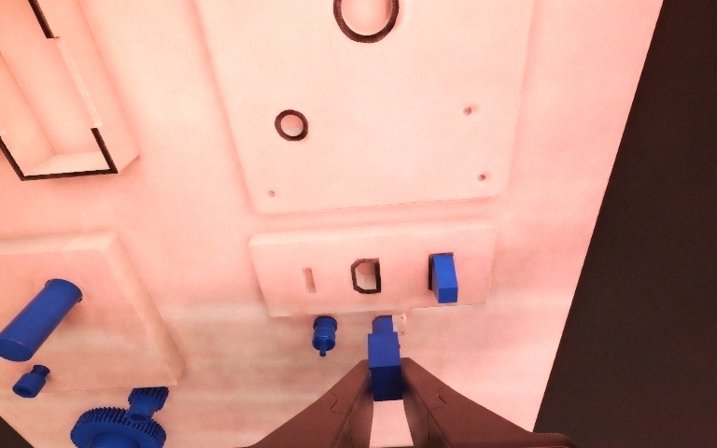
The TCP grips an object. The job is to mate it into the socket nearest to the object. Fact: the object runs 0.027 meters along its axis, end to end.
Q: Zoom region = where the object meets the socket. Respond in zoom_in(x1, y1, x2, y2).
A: zoom_in(290, 230, 500, 440)
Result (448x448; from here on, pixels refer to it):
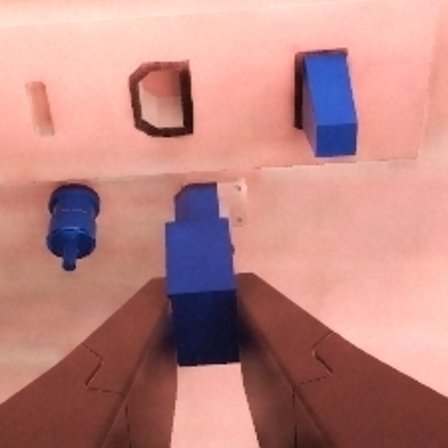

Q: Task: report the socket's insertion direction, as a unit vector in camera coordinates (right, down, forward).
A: [0.00, -0.56, 0.83]

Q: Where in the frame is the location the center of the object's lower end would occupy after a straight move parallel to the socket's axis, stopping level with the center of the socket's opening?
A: (190, 110)

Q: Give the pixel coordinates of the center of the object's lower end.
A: (198, 213)

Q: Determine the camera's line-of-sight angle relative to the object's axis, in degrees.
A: 48

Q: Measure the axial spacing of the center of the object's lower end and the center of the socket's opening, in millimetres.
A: 31

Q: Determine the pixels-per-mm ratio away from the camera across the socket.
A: 3.2

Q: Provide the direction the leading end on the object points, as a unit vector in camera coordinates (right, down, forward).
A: [0.00, -0.54, 0.84]

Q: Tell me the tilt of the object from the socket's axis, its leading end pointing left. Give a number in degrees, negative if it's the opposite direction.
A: 0

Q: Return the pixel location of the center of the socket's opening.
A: (160, 101)

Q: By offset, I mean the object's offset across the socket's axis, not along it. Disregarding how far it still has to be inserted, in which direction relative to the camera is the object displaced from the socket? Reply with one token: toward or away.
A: away

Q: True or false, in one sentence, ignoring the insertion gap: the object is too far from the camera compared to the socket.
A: True, it is too far from the camera.

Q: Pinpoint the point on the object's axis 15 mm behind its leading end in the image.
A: (202, 274)

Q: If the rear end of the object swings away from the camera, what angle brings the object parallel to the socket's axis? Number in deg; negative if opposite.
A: 1

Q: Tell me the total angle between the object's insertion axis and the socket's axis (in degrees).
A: 1
